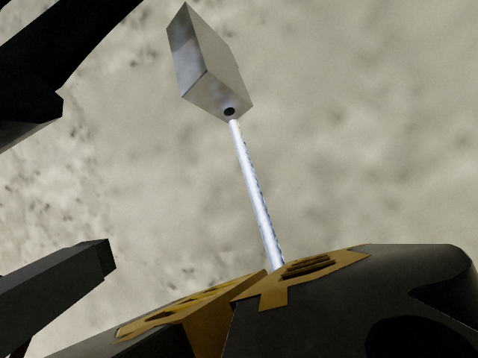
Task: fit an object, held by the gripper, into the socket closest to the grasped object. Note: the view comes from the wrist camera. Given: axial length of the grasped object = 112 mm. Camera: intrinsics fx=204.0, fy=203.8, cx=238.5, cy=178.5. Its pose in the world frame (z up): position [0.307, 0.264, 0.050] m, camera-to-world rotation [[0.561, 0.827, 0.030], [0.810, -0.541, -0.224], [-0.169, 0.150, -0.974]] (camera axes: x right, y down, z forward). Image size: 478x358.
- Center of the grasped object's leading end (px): (233, 122)
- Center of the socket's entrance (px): (229, 111)
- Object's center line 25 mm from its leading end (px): (243, 156)
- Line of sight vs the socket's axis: 48°
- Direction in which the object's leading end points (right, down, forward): [-0.24, -0.86, 0.45]
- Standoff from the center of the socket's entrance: 5 mm
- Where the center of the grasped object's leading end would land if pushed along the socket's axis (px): (231, 116)
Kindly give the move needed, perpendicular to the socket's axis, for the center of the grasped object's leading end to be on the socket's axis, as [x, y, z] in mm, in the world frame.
[-1.8, 1.0, 3.6]
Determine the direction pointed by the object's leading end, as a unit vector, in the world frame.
[-0.83, 0.17, -0.53]
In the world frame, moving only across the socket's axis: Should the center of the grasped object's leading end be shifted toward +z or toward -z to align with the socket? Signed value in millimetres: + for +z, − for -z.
4
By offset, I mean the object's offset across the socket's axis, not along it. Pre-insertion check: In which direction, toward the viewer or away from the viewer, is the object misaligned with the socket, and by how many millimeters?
Away from the viewer, 4 mm
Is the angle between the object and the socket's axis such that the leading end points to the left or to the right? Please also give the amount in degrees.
1° right
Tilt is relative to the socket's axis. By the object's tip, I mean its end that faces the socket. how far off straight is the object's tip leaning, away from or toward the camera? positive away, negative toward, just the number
+4°
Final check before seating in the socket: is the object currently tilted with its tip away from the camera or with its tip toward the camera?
It is tilted with its tip 4° away from the camera.
